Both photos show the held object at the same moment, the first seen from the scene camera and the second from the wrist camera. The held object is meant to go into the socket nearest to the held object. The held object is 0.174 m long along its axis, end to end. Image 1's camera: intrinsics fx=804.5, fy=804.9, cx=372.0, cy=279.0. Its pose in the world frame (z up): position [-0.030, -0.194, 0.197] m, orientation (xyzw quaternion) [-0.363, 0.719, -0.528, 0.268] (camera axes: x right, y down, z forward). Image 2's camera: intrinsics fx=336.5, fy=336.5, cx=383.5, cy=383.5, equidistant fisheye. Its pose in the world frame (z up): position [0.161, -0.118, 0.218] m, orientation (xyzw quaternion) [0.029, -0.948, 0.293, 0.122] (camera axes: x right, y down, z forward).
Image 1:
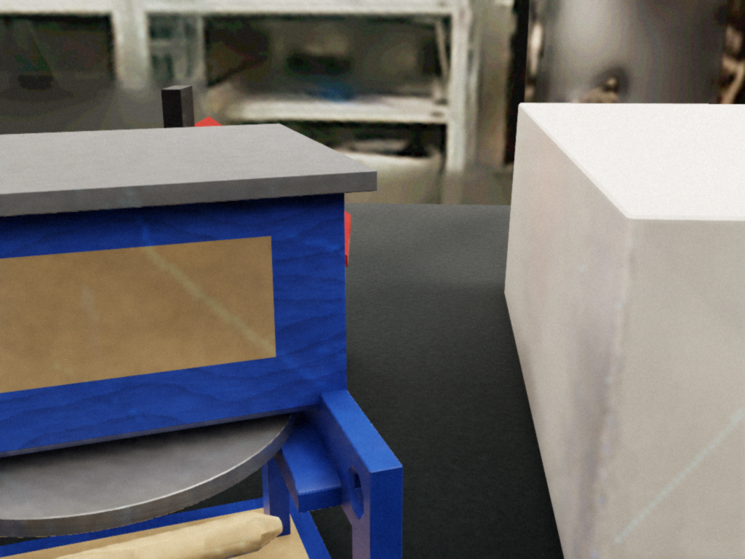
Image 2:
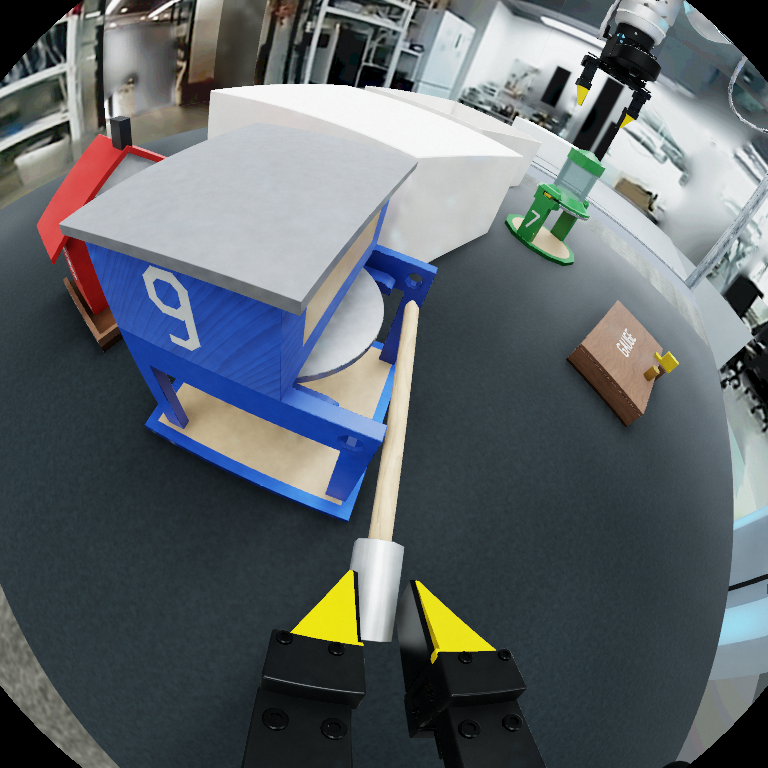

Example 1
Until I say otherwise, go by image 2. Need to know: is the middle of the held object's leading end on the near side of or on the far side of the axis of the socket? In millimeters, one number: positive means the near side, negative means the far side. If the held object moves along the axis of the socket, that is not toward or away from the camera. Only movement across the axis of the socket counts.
-2

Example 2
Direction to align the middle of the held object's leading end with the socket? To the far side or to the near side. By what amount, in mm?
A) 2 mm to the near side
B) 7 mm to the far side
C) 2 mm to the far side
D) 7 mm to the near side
A

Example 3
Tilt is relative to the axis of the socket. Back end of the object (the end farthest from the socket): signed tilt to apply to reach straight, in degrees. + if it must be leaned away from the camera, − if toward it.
2.7°

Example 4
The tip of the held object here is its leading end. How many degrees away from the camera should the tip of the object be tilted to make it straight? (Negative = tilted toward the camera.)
-2.7°

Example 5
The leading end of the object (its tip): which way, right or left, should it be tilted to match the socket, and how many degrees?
Right, 7.8°

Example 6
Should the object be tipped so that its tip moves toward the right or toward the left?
Its tip should move toward the right.
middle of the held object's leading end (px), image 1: (280, 525)
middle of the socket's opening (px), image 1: (355, 492)
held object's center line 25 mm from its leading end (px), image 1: (168, 552)
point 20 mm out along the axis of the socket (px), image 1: (272, 508)
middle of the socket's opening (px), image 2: (414, 280)
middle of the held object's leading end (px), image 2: (412, 302)
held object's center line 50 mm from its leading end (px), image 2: (404, 362)
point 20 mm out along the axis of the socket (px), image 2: (407, 298)
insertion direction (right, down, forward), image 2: [0.28, -0.76, 0.59]
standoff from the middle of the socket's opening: 19 mm
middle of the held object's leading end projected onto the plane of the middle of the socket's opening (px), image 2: (418, 285)
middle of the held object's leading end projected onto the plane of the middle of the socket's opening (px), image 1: (360, 508)
